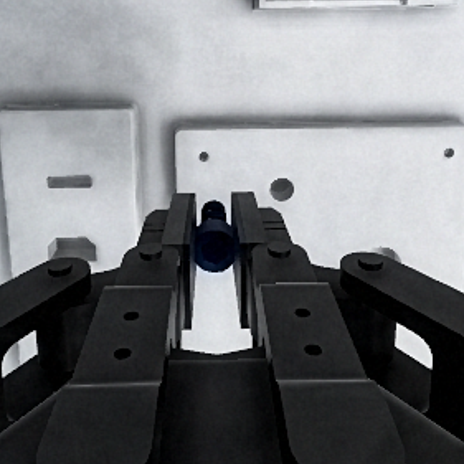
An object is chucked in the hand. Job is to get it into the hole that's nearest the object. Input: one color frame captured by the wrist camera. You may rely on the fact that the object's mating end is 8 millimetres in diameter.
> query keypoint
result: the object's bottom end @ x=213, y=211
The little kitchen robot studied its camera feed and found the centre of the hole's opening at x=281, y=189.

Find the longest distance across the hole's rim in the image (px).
24 px

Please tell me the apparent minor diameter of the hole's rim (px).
22 px

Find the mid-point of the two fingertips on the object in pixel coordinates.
x=214, y=232

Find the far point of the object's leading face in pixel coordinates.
x=215, y=223

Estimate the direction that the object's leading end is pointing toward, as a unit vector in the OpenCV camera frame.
[-0.01, -0.18, 0.98]

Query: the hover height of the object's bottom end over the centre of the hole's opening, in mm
25.8 mm

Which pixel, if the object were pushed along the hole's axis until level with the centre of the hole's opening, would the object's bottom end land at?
x=213, y=185

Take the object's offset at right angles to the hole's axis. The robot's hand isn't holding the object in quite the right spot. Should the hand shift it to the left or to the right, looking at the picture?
It should shift it to the right.

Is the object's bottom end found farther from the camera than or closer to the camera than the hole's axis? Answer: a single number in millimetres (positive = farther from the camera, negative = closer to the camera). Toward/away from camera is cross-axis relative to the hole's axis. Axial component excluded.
-6.3

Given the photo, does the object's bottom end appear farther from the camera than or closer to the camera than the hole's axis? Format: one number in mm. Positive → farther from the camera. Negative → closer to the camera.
-6.3
